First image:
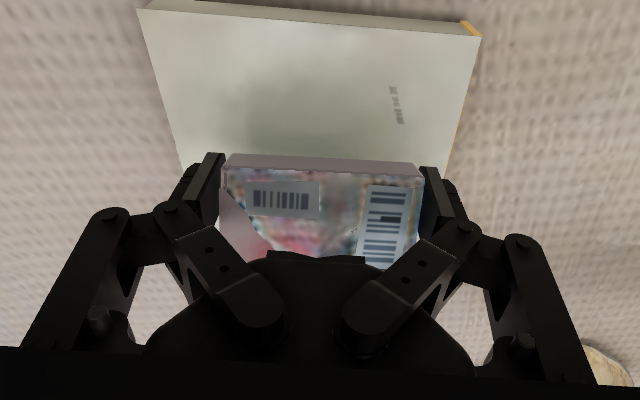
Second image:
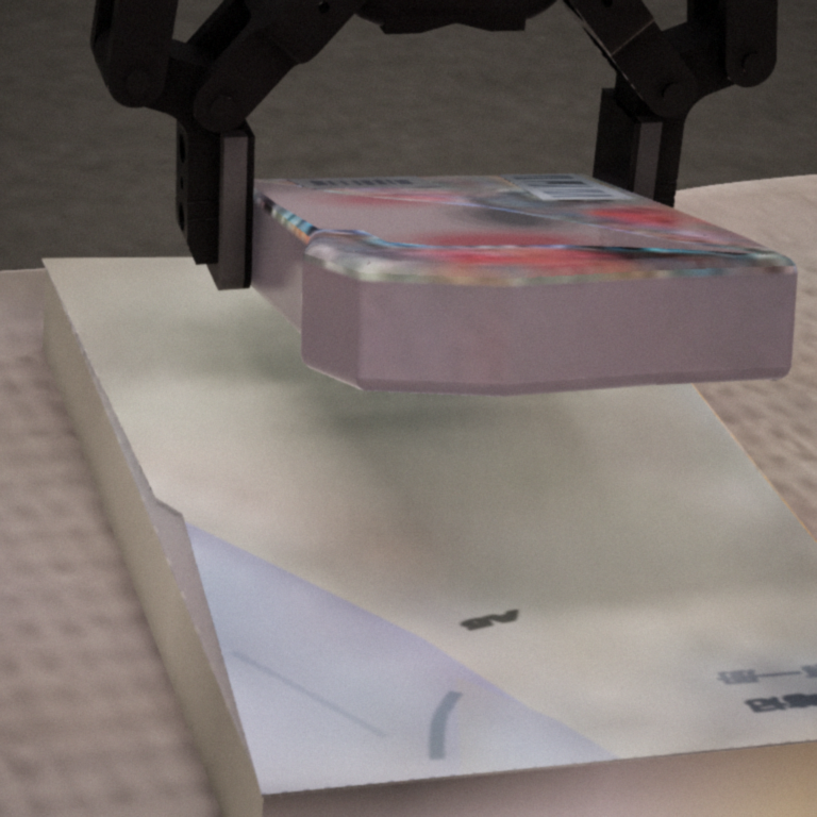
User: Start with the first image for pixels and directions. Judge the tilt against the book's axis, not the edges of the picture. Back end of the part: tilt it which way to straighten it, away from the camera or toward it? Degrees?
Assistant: Away from the camera, 17°

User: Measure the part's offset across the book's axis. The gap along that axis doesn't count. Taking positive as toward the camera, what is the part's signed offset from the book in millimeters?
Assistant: -9.1 mm

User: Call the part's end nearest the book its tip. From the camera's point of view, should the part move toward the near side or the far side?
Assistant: Toward the near side.
